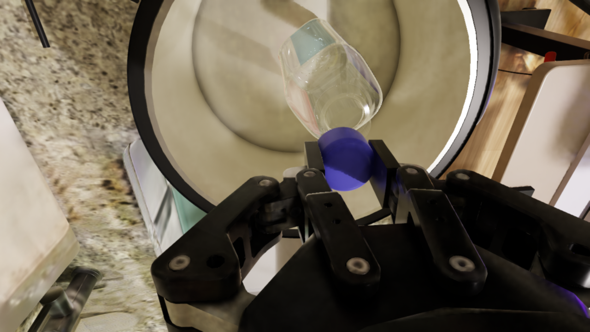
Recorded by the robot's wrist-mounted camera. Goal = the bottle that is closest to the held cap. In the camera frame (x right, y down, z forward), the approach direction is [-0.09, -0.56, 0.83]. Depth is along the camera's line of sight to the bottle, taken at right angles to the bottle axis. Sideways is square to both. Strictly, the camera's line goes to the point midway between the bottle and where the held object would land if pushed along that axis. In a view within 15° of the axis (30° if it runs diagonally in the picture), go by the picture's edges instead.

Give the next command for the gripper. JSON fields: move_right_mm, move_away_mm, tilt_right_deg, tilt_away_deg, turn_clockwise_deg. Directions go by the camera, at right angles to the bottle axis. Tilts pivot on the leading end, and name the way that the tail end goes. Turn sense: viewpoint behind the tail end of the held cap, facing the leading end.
{"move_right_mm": 11.1, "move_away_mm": -3.2, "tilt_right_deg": -1, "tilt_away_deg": 8, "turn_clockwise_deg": 0}
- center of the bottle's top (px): (350, 127)
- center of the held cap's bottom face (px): (340, 153)
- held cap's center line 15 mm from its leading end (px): (345, 164)
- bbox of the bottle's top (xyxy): [329, 107, 371, 145]
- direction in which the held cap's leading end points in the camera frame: [-0.04, -0.44, 0.90]
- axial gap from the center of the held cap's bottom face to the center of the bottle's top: 16.3 mm
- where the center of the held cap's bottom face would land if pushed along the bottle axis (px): (335, 139)
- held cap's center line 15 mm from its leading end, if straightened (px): (346, 167)
